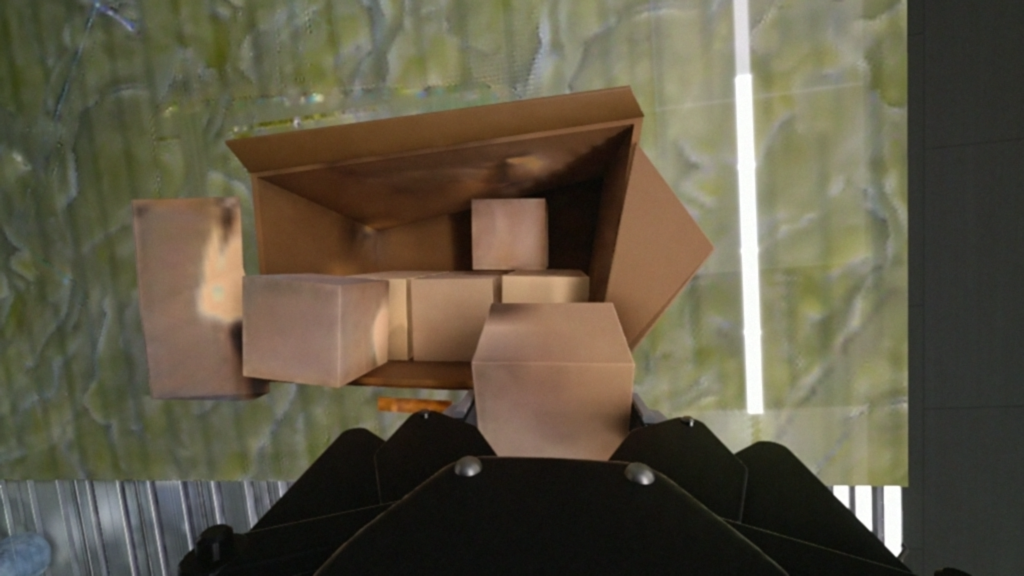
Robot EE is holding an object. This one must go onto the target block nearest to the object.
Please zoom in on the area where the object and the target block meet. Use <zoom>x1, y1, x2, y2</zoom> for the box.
<zoom>450, 230, 670, 450</zoom>
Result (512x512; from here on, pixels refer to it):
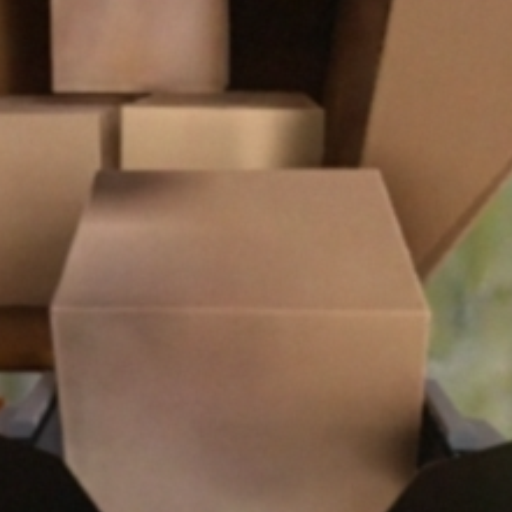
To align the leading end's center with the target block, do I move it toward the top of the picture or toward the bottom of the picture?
up
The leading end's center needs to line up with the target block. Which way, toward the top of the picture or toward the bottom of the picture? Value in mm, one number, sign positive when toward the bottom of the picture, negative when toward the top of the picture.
-9.3
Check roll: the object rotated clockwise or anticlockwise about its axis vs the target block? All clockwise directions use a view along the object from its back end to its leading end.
anticlockwise
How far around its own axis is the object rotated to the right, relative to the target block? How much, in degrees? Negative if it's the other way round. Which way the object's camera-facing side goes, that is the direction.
-1.6
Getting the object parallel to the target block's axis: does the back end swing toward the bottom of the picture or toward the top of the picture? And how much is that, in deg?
up, 16.8°
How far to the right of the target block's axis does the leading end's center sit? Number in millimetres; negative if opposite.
5.8
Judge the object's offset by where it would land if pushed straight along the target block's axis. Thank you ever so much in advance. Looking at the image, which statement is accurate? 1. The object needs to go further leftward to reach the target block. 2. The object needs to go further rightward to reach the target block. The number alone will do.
1
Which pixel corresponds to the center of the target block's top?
(219, 207)
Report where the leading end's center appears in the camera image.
(235, 284)
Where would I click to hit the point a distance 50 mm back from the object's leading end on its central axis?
(236, 434)
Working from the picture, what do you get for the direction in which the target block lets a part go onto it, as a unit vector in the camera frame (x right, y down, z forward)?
[0.12, -0.09, 0.99]
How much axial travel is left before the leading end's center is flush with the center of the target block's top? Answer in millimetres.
Hard to tell when looking along the axis: about 41 to 67 mm. A side view would help.
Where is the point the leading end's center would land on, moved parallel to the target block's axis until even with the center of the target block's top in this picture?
(239, 241)
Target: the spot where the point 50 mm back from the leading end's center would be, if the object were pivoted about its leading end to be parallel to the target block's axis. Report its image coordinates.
(229, 358)
